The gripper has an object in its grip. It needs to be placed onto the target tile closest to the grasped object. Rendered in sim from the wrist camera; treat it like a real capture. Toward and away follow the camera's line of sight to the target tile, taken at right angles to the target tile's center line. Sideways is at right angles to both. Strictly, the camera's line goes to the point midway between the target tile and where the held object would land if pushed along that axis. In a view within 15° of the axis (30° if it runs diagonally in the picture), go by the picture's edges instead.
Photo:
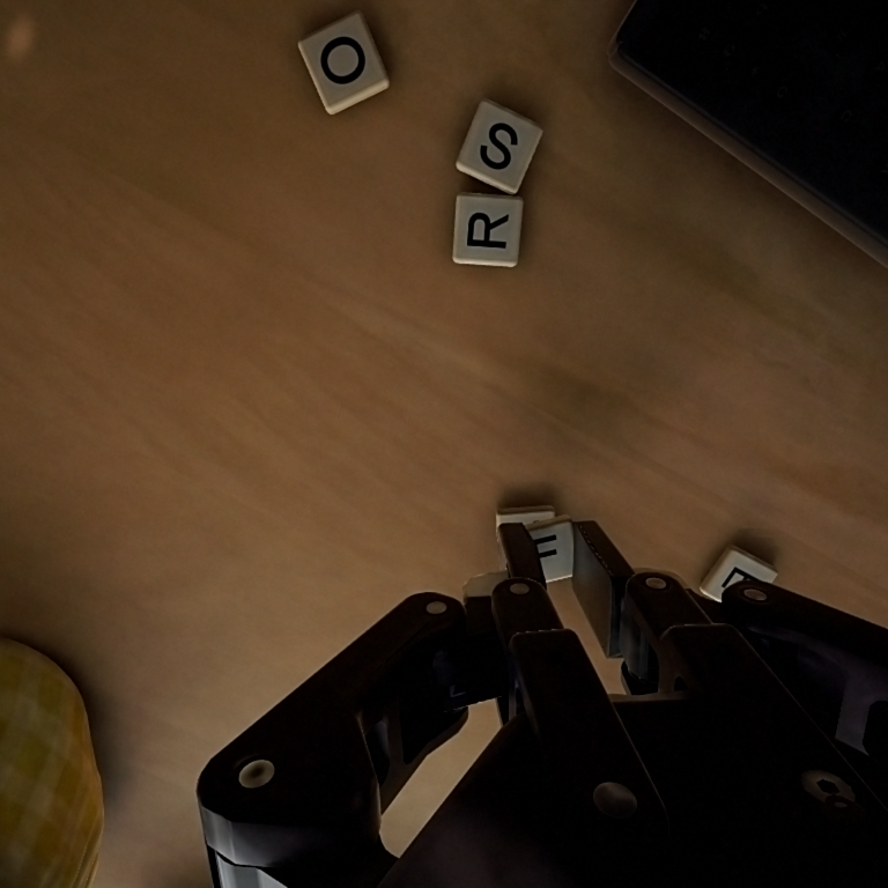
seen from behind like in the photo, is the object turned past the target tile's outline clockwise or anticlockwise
anticlockwise

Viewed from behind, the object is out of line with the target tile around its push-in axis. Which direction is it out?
Counterclockwise

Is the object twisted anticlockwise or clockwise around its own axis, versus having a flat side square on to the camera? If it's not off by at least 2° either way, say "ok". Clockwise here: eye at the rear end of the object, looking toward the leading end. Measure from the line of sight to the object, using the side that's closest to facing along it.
clockwise

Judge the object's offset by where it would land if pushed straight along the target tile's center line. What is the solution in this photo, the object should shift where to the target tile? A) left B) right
A

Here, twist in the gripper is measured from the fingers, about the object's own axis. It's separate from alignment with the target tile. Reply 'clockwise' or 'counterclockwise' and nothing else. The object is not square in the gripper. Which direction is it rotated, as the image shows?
counterclockwise

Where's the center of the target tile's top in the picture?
x=527, y=538

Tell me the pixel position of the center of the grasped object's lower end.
x=544, y=548

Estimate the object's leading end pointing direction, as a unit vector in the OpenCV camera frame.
[-0.03, -0.27, 0.96]

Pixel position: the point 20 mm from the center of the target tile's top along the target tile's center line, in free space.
x=538, y=565

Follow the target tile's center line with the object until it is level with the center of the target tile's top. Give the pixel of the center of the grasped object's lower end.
x=536, y=532
